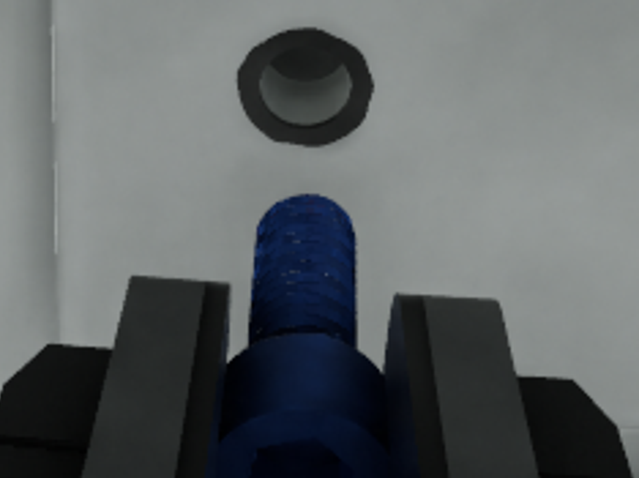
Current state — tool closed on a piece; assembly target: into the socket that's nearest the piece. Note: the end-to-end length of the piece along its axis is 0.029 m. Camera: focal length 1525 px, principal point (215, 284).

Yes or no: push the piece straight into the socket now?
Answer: Yes. It's lined up and straight, so slide it straight in.
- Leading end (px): (306, 235)
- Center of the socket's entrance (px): (305, 88)
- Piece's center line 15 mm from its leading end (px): (303, 352)
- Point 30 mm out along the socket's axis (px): (302, 265)
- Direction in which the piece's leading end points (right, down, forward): [0.06, -0.60, 0.80]
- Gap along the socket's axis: 26 mm
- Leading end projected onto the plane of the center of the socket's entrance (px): (307, 87)
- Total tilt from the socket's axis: 2°
